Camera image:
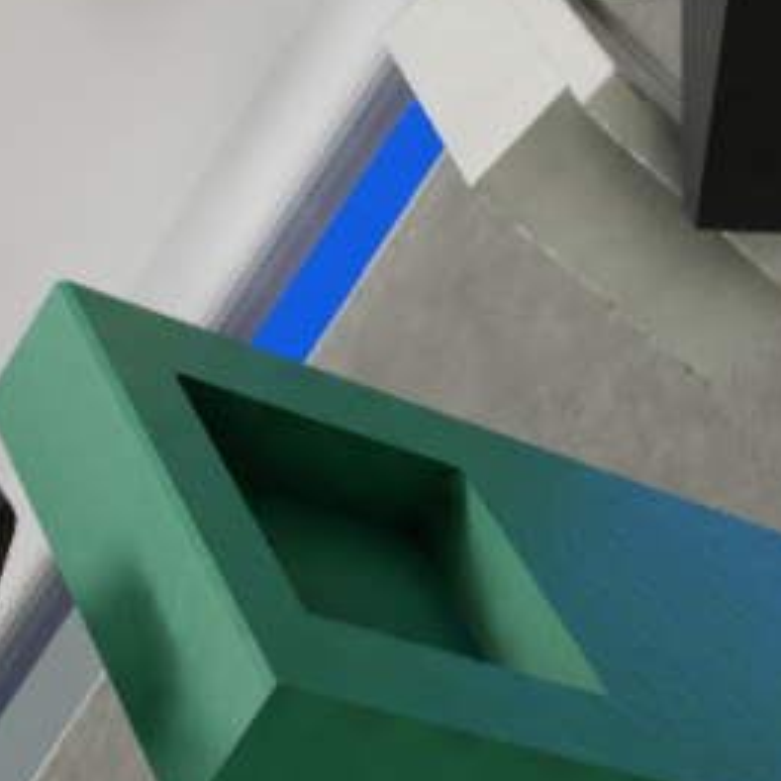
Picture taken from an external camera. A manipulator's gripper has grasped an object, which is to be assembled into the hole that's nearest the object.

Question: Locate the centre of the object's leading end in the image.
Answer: [542, 210]

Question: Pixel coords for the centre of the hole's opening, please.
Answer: [390, 533]

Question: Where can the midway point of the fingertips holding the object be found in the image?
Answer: [632, 101]

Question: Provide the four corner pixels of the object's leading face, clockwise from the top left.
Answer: [379, 36], [604, 229], [712, 390], [468, 187]

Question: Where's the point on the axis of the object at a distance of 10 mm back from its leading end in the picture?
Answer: [653, 95]

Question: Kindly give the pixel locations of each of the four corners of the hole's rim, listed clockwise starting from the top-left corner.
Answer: [172, 370], [460, 468], [610, 697], [305, 612]

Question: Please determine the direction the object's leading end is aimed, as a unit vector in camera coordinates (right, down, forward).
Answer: [-0.69, 0.69, 0.21]

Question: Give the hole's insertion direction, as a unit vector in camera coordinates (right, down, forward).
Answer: [-0.55, 0.77, 0.33]

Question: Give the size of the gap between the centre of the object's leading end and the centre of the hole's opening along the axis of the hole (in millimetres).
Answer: 24.3

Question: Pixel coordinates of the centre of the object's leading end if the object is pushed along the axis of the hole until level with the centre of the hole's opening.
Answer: [343, 508]

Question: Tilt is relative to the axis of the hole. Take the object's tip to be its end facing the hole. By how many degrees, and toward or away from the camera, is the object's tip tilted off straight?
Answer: 6.6 degrees, toward the camera.

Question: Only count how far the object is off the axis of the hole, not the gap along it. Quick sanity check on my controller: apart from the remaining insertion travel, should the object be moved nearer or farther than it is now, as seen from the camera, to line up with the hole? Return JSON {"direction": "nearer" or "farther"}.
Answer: {"direction": "farther"}

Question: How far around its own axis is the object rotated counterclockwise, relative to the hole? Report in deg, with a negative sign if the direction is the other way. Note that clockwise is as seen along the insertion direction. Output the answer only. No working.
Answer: -10.4

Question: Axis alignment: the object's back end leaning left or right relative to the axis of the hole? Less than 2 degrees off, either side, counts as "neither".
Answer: Right

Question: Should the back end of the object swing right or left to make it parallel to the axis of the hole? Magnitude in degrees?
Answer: 10.1 degrees left

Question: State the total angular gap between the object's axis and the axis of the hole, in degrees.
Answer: 12.1
